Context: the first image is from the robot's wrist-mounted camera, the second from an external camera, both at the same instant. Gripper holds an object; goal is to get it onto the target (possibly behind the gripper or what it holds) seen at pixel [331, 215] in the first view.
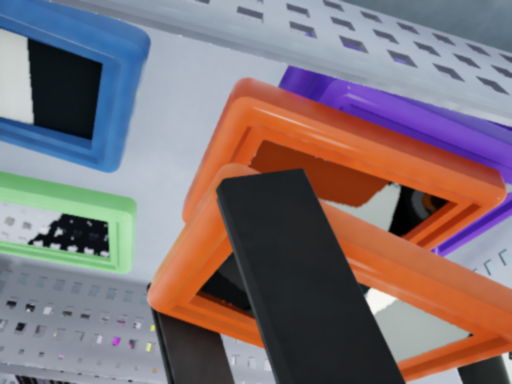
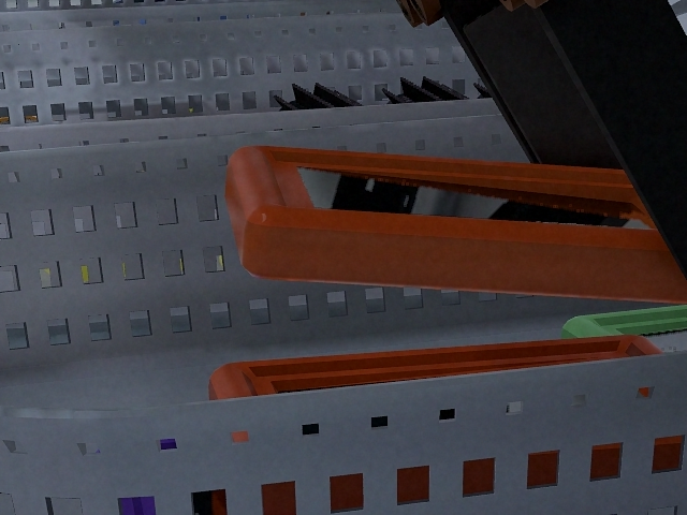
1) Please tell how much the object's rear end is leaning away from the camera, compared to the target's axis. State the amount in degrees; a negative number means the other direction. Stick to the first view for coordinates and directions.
-4
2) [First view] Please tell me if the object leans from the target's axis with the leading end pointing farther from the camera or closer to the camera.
Farther
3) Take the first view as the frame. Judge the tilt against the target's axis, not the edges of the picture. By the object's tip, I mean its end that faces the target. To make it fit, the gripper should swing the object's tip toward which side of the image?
Left
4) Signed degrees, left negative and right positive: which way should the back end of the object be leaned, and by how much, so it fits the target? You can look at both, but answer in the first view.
+5°
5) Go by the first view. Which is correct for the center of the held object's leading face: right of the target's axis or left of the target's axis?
Left
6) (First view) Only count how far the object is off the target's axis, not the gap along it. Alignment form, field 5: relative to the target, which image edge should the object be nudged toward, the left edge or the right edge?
Right edge
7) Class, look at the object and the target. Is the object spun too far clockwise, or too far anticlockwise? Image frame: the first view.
clockwise
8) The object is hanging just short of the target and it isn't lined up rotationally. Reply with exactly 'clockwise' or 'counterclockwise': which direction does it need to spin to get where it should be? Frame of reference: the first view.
counterclockwise
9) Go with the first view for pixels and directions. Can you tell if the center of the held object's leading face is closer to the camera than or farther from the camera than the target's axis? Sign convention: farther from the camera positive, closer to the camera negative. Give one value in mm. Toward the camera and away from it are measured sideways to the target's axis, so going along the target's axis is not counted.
-0.8
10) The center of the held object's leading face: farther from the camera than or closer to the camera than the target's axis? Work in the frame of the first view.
Closer
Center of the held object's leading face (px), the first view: [326, 285]
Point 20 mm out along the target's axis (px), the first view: [334, 261]
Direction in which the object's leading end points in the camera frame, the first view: [0.16, -0.73, 0.66]
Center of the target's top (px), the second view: [467, 388]
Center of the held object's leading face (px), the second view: [478, 252]
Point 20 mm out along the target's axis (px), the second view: [466, 298]
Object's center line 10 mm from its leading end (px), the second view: [483, 206]
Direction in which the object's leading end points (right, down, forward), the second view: [-0.09, 0.97, 0.22]
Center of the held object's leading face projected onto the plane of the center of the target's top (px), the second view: [480, 386]
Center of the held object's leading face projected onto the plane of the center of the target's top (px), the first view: [323, 214]
